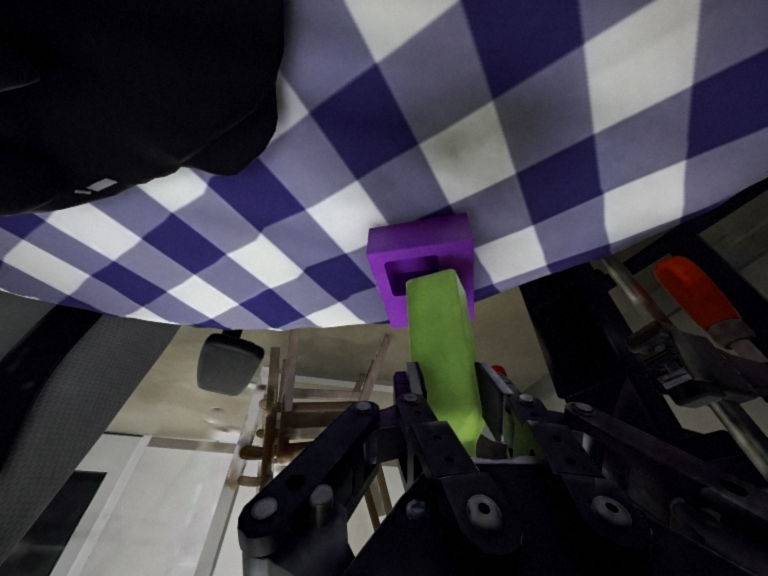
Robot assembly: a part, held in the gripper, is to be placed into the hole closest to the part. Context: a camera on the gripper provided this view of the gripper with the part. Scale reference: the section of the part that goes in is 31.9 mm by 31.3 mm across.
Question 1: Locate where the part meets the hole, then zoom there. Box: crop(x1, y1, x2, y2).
crop(340, 170, 630, 460)
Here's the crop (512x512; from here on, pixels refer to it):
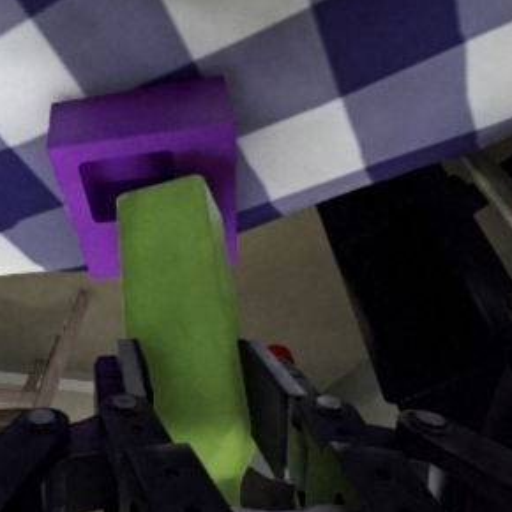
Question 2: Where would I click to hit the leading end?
x=169, y=202
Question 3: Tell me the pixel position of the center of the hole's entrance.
x=130, y=189
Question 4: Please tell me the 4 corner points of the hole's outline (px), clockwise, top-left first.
x=76, y=163, x=172, y=149, x=180, y=213, x=94, y=223
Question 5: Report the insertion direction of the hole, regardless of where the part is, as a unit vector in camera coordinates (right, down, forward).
[0.03, -0.74, 0.68]
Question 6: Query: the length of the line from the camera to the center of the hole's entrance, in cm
20.4 cm
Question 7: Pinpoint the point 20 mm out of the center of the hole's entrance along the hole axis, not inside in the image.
x=132, y=229
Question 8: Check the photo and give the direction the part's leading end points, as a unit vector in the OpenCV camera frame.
[-0.02, -0.85, 0.52]
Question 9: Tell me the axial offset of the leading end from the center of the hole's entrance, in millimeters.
7
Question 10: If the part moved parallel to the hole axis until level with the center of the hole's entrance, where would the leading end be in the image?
x=167, y=189
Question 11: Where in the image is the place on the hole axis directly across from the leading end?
x=131, y=202
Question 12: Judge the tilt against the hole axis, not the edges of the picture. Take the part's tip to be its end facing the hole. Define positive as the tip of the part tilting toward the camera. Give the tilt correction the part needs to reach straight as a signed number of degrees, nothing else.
-11
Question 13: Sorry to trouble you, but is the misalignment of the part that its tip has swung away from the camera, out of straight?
No
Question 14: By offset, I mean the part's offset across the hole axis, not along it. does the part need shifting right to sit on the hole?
no
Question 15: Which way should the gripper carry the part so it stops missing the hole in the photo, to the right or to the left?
It should carry it to the left.
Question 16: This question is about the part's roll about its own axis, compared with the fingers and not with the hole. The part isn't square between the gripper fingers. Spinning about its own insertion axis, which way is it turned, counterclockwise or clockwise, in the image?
counterclockwise
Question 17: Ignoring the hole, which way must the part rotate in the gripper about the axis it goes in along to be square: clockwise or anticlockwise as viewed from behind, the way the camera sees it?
clockwise
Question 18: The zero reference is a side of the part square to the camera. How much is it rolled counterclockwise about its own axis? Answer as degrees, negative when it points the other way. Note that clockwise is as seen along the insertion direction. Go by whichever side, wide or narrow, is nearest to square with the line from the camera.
14
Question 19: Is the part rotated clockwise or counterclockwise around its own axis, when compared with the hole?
Counterclockwise
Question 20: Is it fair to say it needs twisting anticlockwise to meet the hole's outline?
No
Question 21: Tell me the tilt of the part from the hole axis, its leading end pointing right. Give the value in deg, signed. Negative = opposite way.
-1
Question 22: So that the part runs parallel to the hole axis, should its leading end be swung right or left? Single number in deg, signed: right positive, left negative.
1
